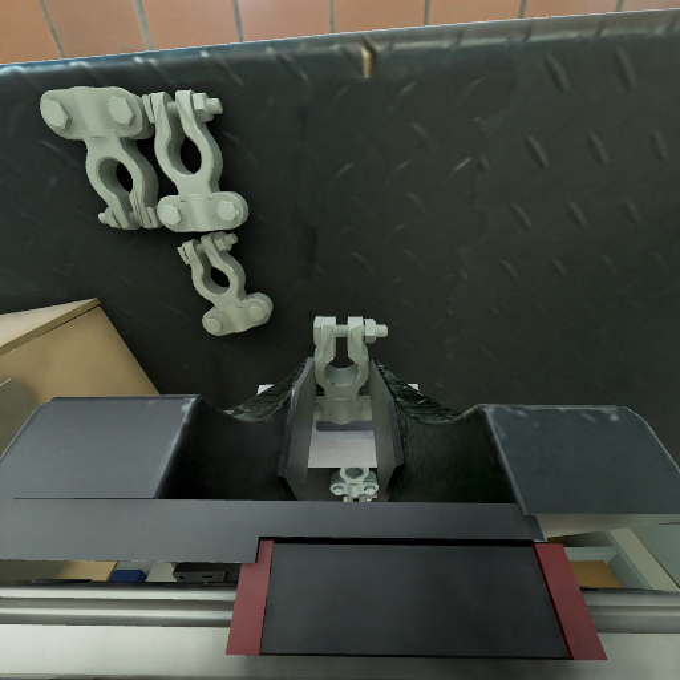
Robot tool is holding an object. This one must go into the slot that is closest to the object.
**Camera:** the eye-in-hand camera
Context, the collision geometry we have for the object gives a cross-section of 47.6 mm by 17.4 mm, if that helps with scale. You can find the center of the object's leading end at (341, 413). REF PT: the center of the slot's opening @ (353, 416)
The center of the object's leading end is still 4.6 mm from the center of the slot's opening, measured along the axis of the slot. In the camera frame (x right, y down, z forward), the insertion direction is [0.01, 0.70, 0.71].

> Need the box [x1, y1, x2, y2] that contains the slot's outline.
[311, 402, 397, 431]
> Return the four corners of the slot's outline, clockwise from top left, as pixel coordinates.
(313, 403), (392, 402), (397, 430), (311, 431)
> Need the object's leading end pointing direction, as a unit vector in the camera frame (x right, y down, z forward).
[0.00, 0.85, 0.53]
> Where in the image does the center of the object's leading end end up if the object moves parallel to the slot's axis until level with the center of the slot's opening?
(341, 417)
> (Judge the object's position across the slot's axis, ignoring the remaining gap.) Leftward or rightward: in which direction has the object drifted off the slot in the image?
Leftward
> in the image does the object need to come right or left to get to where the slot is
right
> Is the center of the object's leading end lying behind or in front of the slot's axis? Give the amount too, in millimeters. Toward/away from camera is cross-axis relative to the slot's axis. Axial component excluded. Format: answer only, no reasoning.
1.0 mm in front
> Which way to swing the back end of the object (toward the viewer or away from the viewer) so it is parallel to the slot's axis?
toward
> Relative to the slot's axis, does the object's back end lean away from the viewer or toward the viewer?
away
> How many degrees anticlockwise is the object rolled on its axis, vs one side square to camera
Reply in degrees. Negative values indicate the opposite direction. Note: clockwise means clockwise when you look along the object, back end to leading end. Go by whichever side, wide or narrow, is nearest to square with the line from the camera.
1
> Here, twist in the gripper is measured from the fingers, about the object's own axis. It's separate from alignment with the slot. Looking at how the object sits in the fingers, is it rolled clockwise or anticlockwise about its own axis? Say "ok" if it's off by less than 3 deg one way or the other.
ok
